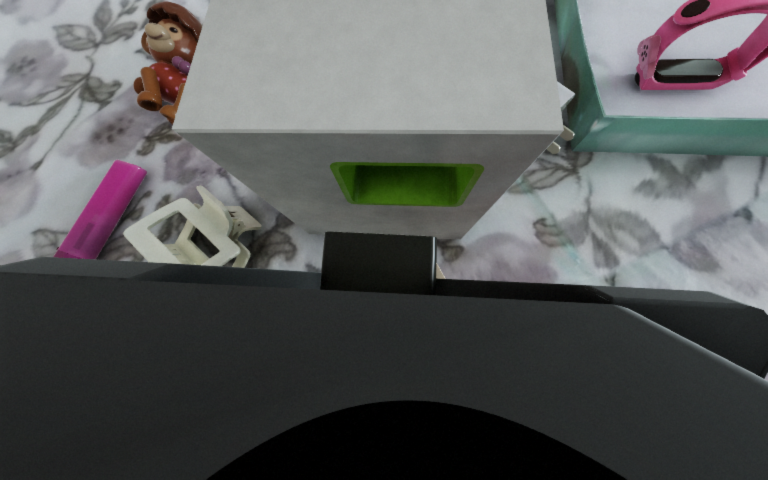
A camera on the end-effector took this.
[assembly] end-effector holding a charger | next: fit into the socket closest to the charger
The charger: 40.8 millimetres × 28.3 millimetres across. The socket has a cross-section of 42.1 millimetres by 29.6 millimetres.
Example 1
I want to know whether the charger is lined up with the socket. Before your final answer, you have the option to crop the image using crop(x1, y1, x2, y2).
crop(250, 100, 510, 360)
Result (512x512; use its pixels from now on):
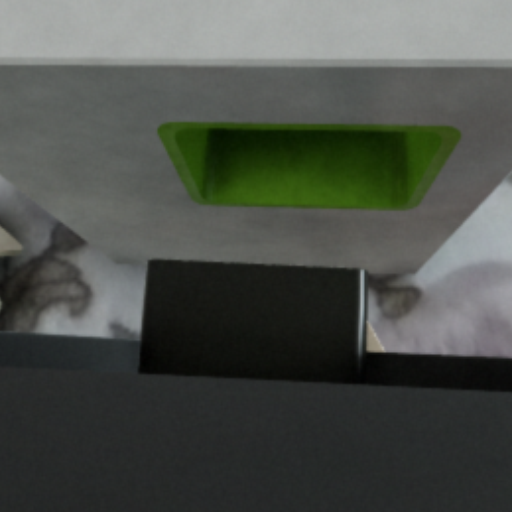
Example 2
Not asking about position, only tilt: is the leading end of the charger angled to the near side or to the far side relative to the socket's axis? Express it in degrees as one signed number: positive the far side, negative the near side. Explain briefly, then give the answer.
If it were straight, the charger would be seen about 76° from end-on
It's seen about 82° from end-on
Its back end leans 82 - 76 = 6° to the far side, so its leading end points to the near side
Final answer: -6
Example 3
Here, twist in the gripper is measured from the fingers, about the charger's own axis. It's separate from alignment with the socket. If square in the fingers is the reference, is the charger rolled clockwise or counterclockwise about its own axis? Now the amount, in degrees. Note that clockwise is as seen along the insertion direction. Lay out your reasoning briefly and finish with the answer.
Across its leading end, its midline runs from x=160, y=268 to x=357, y=278
Square in the fingers, that would run from x=159, y=268 to x=356, y=278
So it's rolled about 2° counterclockwise
Final answer: Counterclockwise, 2°
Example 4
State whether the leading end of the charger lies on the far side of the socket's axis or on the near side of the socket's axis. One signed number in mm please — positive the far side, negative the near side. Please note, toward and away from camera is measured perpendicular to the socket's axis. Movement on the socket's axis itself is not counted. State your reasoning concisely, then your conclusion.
Leading end at x=258, y=273, socket at x=304, y=173
Gap along the axis ≈ 14.9 mm
Pushed straight in, it lands at x=262, y=206
Its miss has a component of 34.3 px to the far side
Scale that way ≈ 2.08 px/mm
Offset = 34.3 / 2.08 = 16.5 mm
Final answer: 16.5
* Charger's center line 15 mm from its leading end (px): x=254, y=346
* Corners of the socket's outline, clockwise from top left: x=169, y=127, x=447, y=131, x=405, y=207, x=204, y=202
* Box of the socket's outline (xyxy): [169, 127, 447, 207]
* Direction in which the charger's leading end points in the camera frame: [0.05, -0.99, 0.14]
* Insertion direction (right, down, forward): [0.05, -0.97, 0.24]
